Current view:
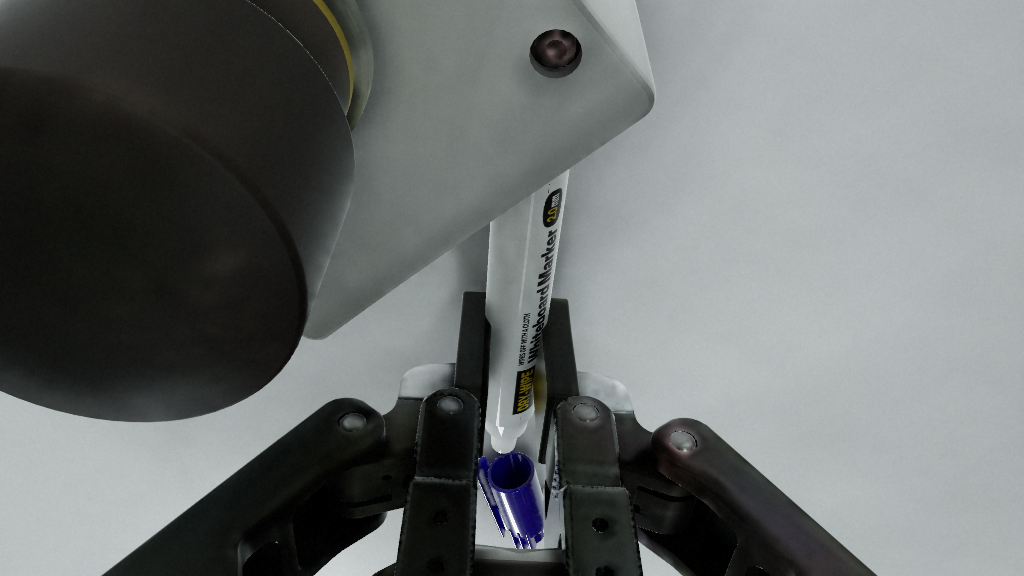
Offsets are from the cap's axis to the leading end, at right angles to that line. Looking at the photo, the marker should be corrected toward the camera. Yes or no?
No
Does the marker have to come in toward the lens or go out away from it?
out
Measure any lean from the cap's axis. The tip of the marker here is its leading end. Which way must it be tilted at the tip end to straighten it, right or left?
right
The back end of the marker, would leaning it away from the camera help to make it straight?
Yes
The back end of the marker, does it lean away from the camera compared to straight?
No
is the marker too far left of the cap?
yes
